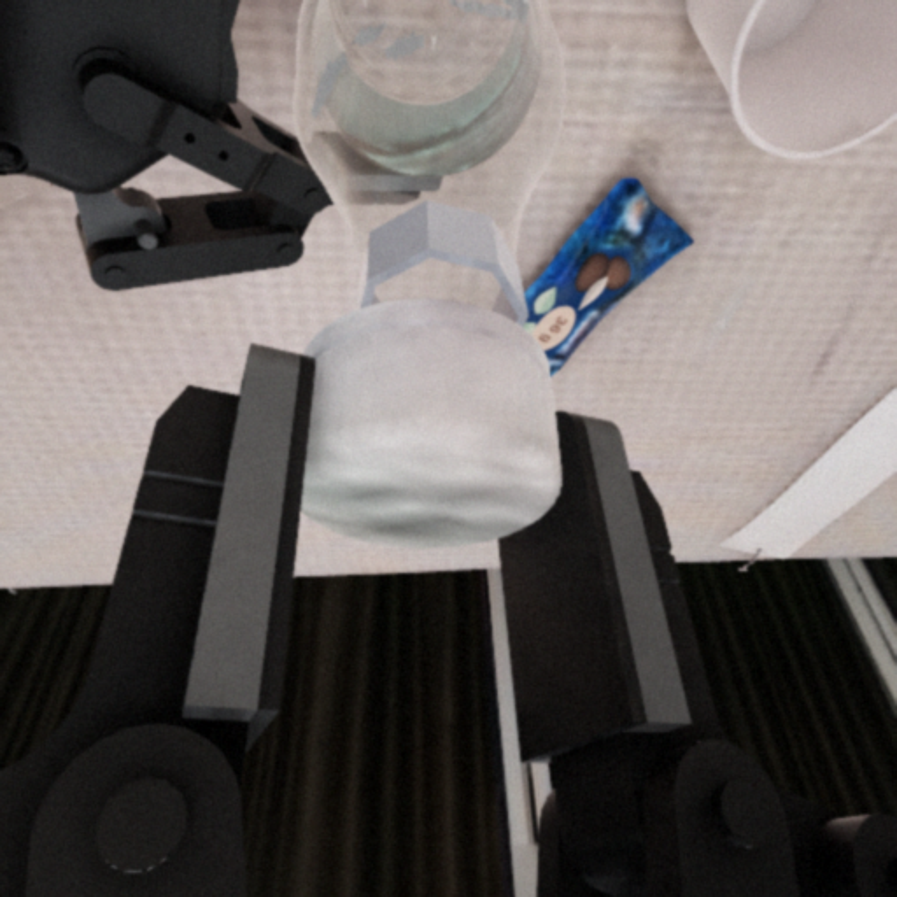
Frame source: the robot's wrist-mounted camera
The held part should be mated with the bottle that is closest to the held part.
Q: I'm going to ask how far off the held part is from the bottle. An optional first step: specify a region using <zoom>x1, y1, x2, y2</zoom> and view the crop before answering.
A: <zoom>240, 130, 750, 640</zoom>
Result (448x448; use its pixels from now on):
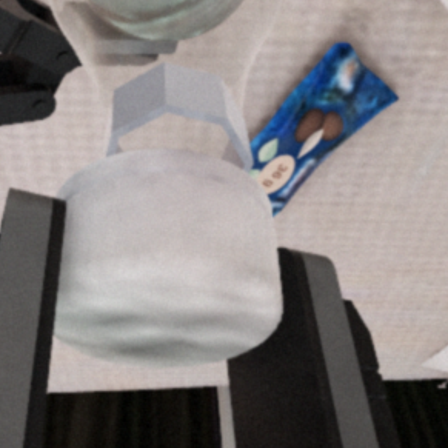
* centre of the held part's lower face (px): [163, 222]
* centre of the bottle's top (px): [176, 172]
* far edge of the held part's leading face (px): [166, 275]
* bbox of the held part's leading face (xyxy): [52, 148, 272, 275]
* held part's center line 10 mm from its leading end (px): [162, 282]
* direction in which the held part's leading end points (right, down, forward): [-0.01, -0.87, 0.49]
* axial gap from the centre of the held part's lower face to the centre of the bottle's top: 17 mm
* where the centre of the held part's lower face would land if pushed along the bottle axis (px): [161, 151]

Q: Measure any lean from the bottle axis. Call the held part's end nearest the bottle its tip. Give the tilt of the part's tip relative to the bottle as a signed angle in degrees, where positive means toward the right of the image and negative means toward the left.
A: +2°

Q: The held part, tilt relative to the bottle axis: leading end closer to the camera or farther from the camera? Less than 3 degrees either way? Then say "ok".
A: closer

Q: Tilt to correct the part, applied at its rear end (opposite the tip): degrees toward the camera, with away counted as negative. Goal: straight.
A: 13°

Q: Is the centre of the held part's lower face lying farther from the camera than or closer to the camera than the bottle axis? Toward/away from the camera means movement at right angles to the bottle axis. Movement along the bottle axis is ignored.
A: closer

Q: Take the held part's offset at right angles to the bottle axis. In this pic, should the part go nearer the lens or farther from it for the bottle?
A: Farther
